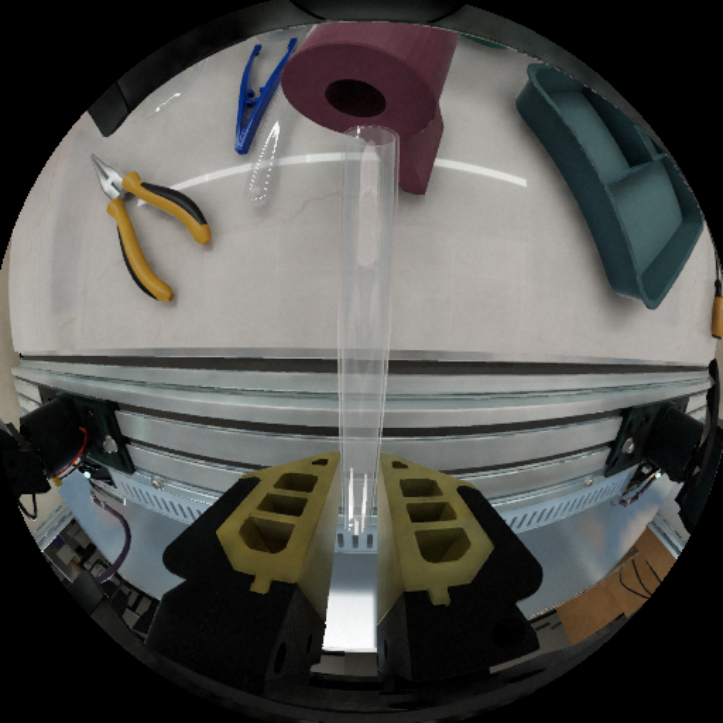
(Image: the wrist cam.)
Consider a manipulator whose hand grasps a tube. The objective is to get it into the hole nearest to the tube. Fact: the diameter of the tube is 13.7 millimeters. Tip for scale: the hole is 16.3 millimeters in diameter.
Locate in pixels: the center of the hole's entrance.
[355, 99]
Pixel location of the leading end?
[370, 136]
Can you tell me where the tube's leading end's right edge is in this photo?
[397, 140]
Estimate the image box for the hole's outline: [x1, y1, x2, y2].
[325, 79, 385, 117]
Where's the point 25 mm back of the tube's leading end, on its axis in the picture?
[367, 230]
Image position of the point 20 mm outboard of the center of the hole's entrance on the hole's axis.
[330, 154]
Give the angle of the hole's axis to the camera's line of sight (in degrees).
49
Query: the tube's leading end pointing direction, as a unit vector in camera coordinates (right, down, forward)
[0.03, -0.91, -0.41]
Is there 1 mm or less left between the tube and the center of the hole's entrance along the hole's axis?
no
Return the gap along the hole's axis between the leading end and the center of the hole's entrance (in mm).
12.0
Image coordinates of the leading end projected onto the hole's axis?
[340, 130]
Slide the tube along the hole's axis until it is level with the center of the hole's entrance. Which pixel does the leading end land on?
[383, 105]
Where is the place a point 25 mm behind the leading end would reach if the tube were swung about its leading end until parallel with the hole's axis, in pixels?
[339, 223]
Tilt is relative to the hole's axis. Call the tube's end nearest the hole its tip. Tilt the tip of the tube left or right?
Right
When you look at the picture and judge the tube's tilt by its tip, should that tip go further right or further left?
The tip should go further right.
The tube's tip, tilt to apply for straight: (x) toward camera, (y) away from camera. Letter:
y
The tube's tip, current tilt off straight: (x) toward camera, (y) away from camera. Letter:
x
